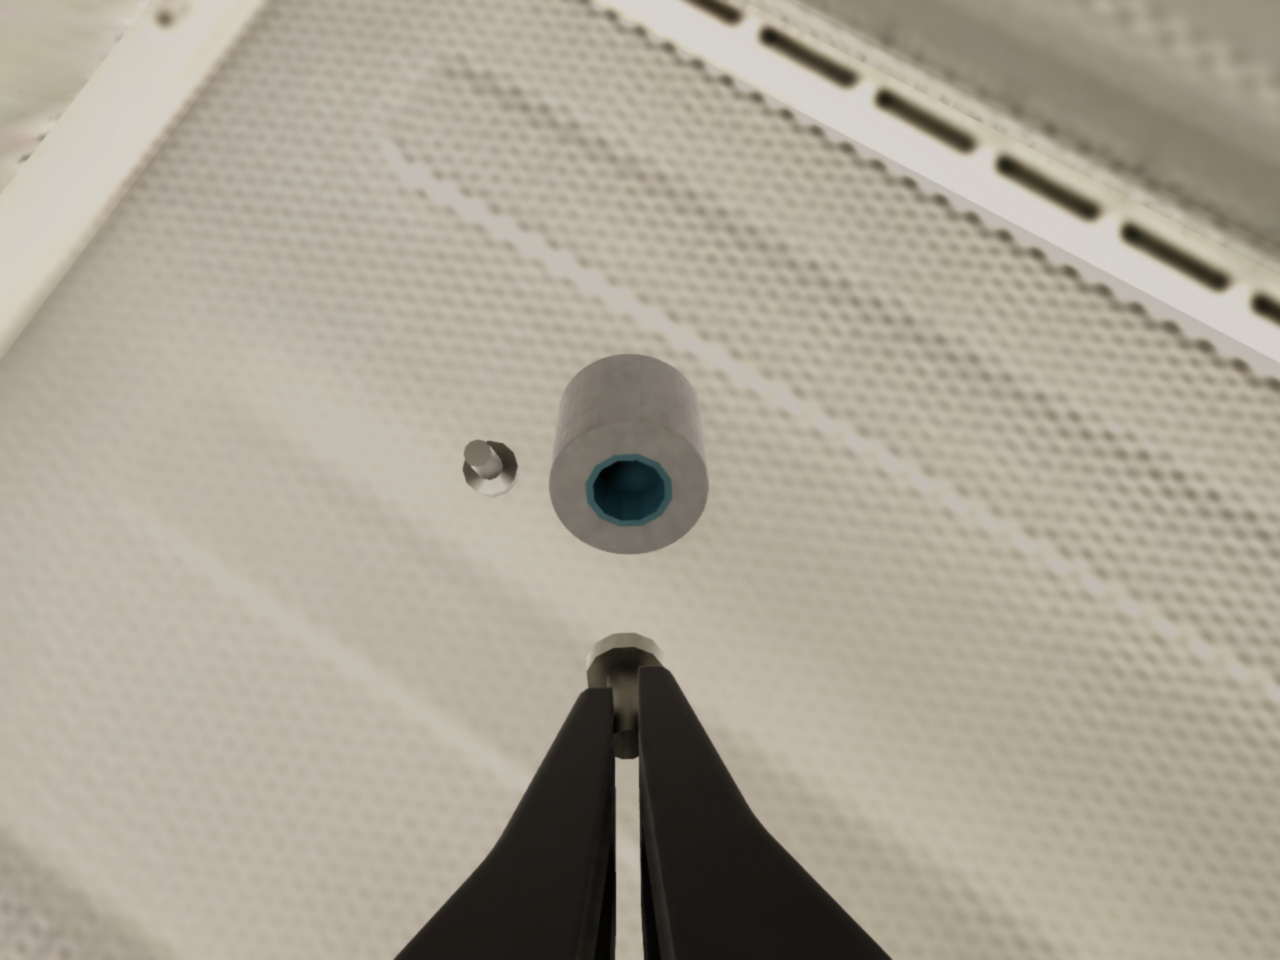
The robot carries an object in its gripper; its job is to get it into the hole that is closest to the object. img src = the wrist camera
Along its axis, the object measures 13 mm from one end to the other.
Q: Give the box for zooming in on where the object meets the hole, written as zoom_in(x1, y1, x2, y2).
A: zoom_in(440, 400, 890, 850)
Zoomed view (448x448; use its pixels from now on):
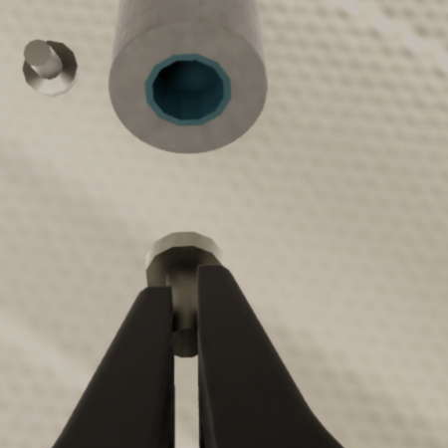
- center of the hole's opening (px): [188, 90]
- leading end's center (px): [185, 261]
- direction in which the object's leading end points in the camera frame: [-0.02, -0.52, 0.85]
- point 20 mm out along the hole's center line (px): [187, 177]
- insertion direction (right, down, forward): [0.00, -0.54, 0.84]
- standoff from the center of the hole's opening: 33 mm
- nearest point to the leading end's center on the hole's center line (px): [186, 245]
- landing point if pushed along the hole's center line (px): [186, 104]

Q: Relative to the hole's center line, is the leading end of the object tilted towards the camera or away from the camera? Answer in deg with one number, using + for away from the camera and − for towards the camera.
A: 1

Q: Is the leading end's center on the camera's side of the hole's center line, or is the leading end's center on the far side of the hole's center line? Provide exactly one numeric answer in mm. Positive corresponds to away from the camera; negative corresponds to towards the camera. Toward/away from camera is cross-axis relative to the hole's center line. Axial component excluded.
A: 2

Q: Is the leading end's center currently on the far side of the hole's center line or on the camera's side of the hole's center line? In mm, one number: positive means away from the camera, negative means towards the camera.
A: 2

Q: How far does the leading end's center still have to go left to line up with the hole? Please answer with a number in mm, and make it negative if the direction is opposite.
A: 0
